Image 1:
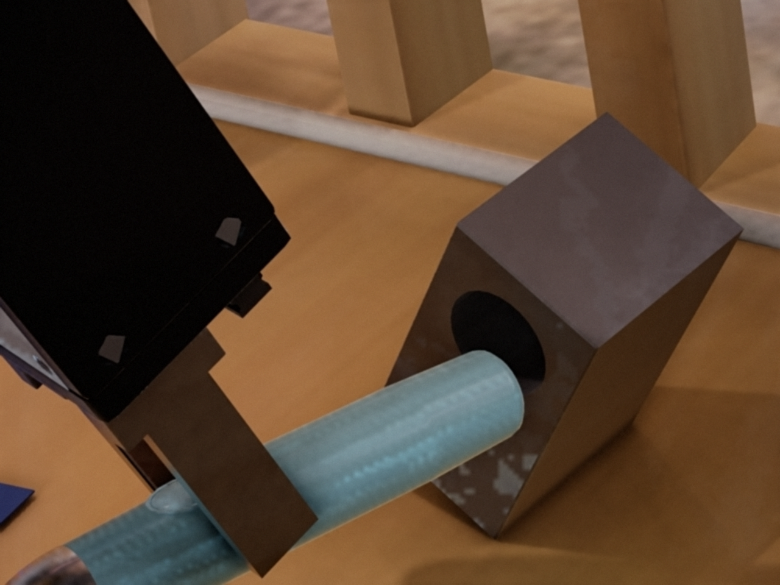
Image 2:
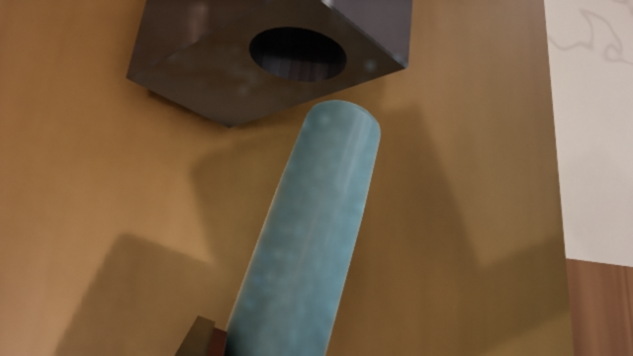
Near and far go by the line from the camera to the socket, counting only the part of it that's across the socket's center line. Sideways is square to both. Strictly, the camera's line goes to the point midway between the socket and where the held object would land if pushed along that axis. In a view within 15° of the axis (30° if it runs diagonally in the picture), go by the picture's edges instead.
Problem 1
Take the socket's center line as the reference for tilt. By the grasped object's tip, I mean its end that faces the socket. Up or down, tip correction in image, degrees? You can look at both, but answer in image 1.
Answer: Up 11.1°
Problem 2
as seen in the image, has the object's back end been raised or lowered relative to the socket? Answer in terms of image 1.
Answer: it's been raised.
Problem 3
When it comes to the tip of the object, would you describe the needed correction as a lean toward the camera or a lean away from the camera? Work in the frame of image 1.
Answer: Away
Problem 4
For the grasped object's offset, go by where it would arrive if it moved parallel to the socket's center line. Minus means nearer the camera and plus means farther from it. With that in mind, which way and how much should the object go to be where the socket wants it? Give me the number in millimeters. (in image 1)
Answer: +12 mm
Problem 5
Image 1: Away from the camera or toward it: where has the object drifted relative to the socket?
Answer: Toward it
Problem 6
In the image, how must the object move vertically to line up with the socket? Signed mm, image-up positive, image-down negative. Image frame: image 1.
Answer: +8 mm
